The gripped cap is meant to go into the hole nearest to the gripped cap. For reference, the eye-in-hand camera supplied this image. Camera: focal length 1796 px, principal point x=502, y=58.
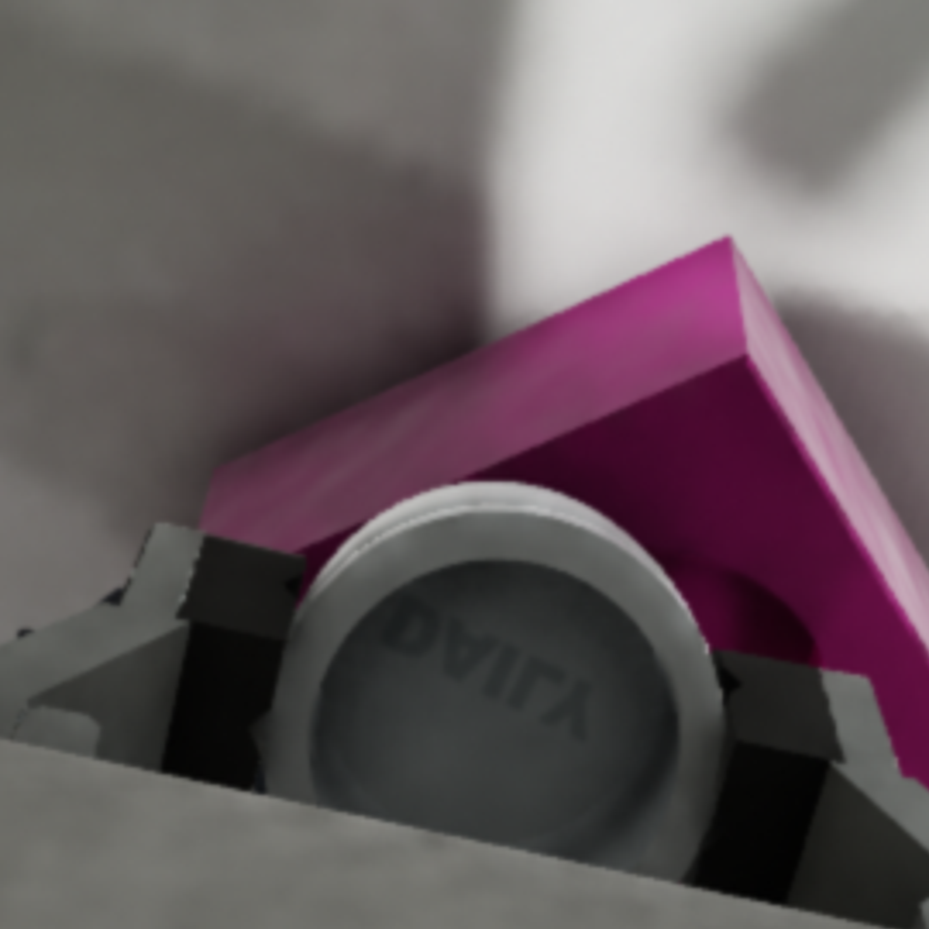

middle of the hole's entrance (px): x=629, y=704
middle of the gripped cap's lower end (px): x=488, y=675
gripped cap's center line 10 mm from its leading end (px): x=492, y=710
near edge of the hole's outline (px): x=632, y=547
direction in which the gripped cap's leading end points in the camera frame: [-0.04, 0.02, 1.00]
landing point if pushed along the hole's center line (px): x=494, y=575
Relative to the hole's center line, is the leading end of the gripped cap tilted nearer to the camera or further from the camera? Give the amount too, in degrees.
27° further
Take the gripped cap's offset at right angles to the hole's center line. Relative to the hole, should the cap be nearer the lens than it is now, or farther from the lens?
Farther
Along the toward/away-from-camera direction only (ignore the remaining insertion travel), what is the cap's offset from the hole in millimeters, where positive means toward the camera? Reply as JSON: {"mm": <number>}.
{"mm": 17.5}
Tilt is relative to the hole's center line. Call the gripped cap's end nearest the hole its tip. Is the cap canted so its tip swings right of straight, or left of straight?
Left
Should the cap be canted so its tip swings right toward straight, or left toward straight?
Right
